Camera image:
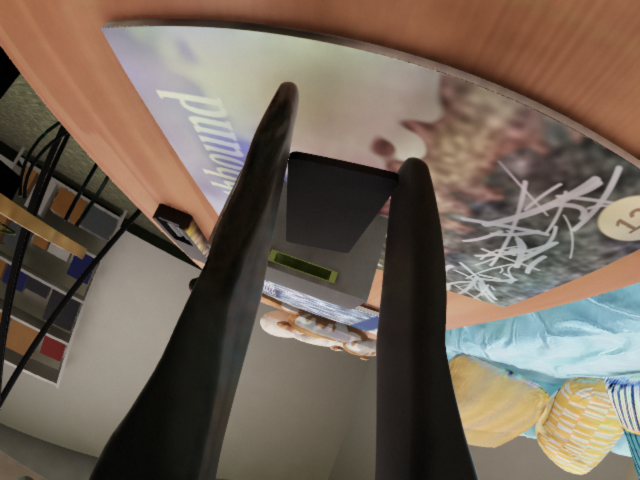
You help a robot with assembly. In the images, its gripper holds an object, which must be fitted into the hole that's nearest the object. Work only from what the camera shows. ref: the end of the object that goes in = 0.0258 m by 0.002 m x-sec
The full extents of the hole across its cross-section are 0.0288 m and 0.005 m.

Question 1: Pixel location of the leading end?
(317, 245)

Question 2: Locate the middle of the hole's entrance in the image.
(302, 266)

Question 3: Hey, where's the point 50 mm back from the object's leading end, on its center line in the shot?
(335, 195)

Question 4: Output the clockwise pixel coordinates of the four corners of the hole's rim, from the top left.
(277, 252), (331, 271), (328, 280), (273, 261)

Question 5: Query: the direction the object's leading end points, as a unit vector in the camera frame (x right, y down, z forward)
[-0.10, 0.28, 0.95]

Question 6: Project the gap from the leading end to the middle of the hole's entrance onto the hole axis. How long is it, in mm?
Can't tell exactly when looking along the axis: probably 28 to 46 mm. A look from the side would help.

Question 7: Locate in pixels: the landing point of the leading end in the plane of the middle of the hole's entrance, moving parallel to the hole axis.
(311, 263)

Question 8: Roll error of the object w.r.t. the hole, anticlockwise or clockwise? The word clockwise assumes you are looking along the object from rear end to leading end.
Anticlockwise

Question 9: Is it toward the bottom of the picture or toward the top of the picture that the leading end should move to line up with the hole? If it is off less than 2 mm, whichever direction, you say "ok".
ok

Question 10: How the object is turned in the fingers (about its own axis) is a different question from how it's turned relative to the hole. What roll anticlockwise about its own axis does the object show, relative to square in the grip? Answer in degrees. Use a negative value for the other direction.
0

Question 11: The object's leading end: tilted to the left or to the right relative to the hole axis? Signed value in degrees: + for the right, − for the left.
1

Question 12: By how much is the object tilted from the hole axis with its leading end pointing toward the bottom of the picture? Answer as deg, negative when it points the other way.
-1

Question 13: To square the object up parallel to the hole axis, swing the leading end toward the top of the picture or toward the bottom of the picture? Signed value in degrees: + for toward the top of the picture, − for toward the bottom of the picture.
-1
